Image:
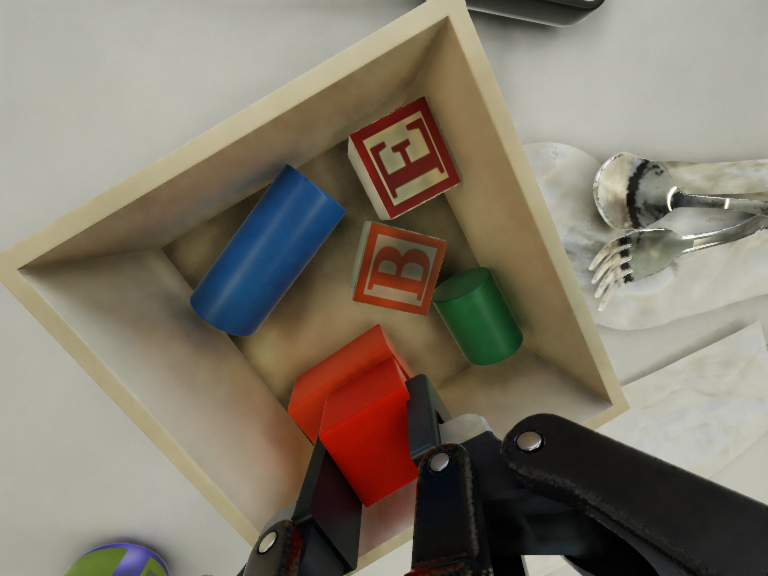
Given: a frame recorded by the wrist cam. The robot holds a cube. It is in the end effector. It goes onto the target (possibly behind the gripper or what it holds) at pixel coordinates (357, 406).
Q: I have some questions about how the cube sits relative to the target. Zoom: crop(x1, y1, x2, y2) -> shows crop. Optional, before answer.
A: crop(250, 240, 570, 560)
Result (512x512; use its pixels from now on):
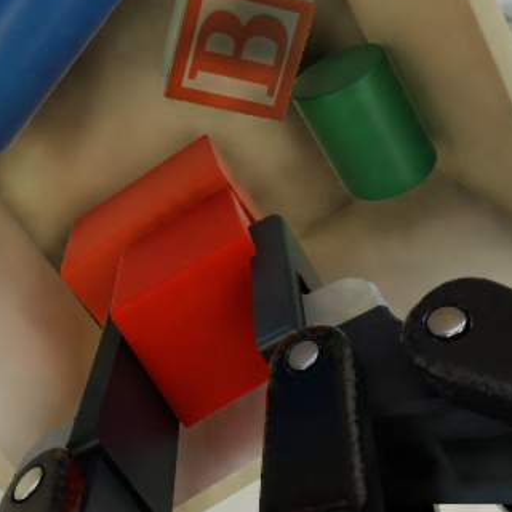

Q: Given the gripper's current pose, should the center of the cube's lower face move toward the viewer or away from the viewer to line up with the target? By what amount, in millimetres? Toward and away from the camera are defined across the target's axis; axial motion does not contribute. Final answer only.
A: 0.6 mm away

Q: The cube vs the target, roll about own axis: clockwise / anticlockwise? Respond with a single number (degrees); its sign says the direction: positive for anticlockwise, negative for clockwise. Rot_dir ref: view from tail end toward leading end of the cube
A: -4

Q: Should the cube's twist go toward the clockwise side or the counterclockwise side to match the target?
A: counterclockwise

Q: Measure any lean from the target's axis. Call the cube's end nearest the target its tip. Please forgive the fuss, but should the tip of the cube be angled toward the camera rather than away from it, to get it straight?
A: Yes

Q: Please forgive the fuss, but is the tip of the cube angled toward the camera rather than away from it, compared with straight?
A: No

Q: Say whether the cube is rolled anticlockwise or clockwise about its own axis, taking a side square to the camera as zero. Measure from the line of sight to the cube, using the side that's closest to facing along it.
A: anticlockwise
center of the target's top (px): (172, 266)
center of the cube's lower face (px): (204, 262)
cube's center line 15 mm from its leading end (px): (209, 295)
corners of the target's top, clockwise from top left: (57, 276), (220, 169), (281, 256), (127, 357)
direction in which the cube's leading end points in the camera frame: [-0.09, -0.12, 0.99]
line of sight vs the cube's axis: 27 deg
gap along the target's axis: 1.8 mm
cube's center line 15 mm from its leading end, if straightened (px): (211, 301)
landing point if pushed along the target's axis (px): (203, 258)
